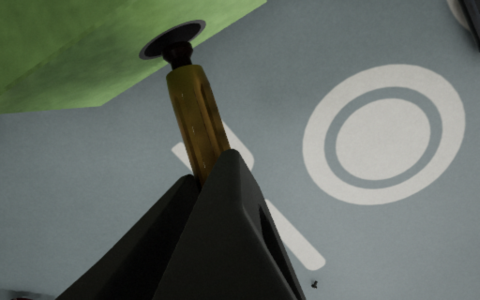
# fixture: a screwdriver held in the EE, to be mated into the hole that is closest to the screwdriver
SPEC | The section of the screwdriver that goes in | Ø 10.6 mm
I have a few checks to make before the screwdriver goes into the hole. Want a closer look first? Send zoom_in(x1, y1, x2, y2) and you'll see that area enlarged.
zoom_in(70, 0, 320, 250)
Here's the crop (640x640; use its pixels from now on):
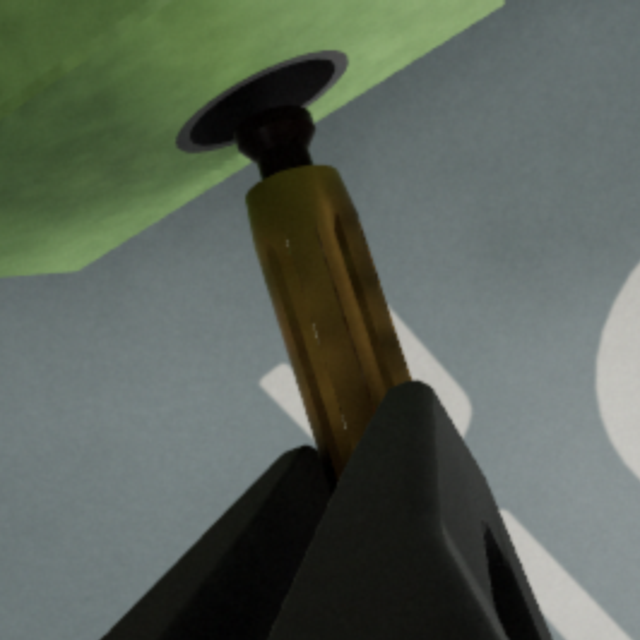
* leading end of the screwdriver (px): (272, 123)
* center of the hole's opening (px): (263, 103)
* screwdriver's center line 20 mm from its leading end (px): (332, 310)
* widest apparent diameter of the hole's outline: 162 px
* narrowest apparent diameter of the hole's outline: 47 px
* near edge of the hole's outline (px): (251, 81)
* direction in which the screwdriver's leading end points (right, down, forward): [-0.31, -0.94, 0.15]
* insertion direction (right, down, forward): [-0.47, -0.88, -0.03]
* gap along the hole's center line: 2.2 mm
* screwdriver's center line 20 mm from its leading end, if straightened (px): (367, 301)
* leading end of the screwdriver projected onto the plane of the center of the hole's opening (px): (261, 104)

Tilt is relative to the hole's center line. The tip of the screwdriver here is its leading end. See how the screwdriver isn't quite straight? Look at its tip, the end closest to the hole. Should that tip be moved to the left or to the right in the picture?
Left

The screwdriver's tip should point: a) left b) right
a

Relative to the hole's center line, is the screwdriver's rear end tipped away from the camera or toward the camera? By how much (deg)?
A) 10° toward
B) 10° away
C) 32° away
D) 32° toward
A
